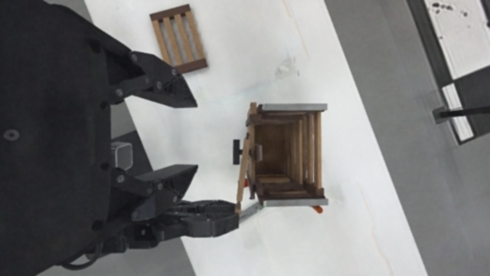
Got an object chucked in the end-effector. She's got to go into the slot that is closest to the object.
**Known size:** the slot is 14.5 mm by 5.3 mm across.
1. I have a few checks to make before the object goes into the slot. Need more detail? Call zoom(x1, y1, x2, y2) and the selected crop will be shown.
zoom(200, 90, 300, 190)
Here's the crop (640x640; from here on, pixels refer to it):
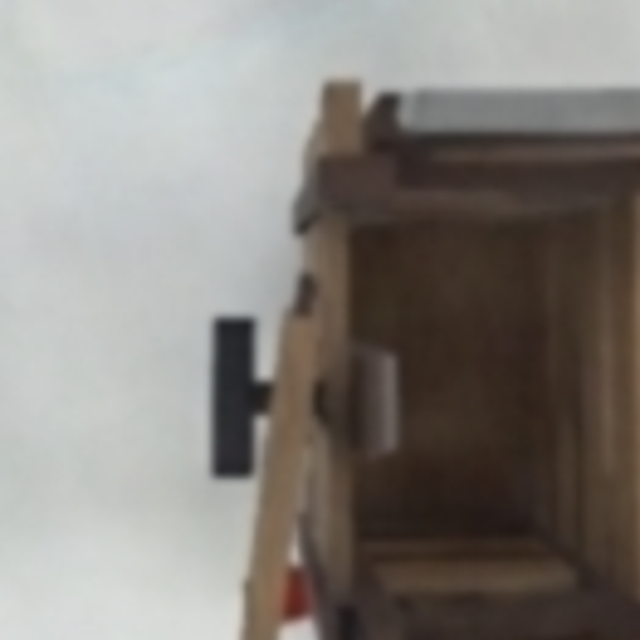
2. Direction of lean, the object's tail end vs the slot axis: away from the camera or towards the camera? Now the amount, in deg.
away, 7 deg
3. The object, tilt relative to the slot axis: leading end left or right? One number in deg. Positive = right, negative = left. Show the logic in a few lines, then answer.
Leading end at [307, 273]
50 mm back along its center line: [281, 467]
If it were straight, that would be at [309, 474]
The difference has a component of 28.6 px left
At about 3.97 px/mm, that's 28.6 / 3.97 = 7.2 mm
Its tail end leans asin(7.2 / 50) = 8° that way, so its leading end points right
Answer: 8
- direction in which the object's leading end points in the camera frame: [0.13, -0.98, -0.13]
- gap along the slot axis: 17.5 mm
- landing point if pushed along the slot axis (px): [306, 203]
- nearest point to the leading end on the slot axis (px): [343, 273]
